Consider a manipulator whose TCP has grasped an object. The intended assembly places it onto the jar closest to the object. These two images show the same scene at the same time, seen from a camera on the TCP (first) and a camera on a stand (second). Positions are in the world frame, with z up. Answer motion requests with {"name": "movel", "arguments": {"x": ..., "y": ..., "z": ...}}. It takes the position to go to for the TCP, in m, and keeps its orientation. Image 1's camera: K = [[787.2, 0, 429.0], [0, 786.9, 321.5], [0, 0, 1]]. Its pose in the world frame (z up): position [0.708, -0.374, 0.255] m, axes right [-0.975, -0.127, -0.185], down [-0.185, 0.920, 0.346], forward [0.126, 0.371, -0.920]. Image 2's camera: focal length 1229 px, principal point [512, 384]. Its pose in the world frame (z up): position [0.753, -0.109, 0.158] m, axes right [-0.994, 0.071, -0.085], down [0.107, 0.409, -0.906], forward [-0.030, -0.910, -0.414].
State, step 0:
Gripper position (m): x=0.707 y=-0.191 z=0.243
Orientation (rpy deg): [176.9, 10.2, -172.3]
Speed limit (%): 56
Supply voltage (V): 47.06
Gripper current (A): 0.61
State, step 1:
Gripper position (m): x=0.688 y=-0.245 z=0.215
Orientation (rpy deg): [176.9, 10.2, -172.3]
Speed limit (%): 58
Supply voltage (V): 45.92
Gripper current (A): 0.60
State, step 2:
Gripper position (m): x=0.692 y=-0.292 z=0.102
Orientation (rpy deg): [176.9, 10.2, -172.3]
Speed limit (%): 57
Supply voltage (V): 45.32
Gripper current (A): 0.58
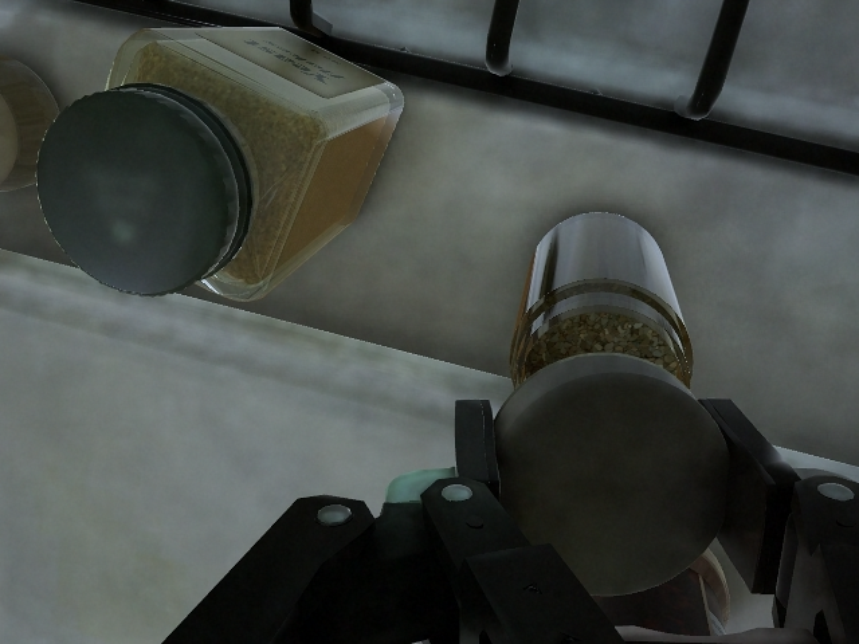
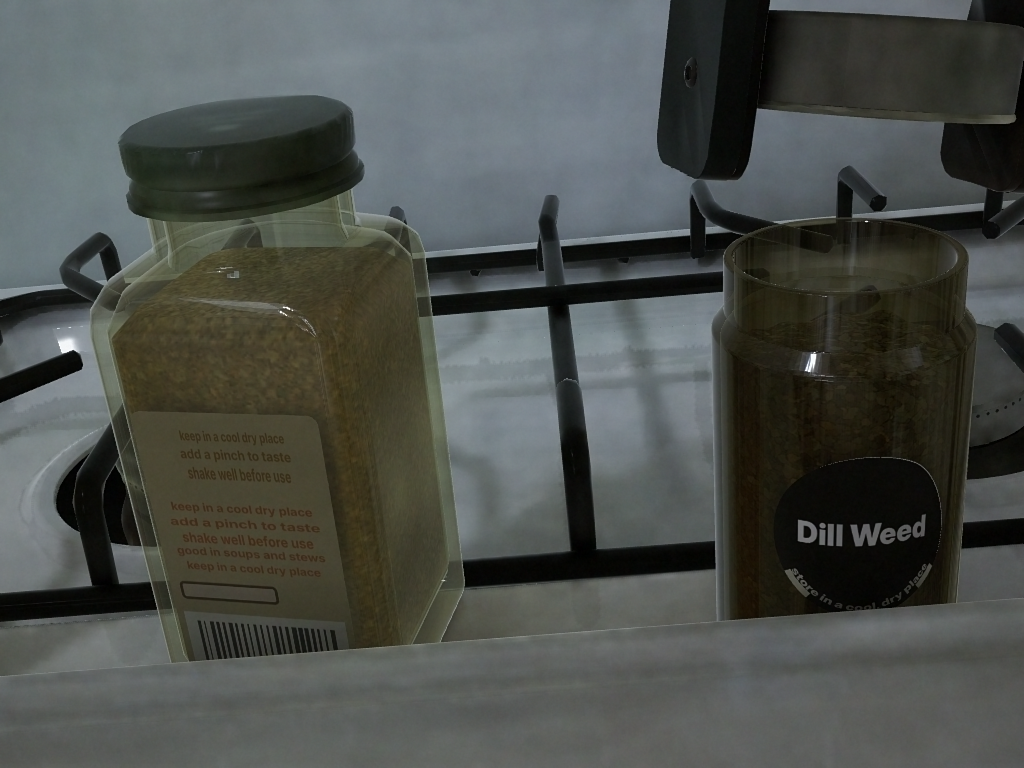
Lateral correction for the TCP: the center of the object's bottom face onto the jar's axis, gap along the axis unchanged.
{"name": "movel", "arguments": {"x": 0.692, "y": -0.297, "z": 0.102}}
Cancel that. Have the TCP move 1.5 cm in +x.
{"name": "movel", "arguments": {"x": 0.707, "y": -0.292, "z": 0.102}}
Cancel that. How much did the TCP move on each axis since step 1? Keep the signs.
x=0.004 y=-0.047 z=-0.113
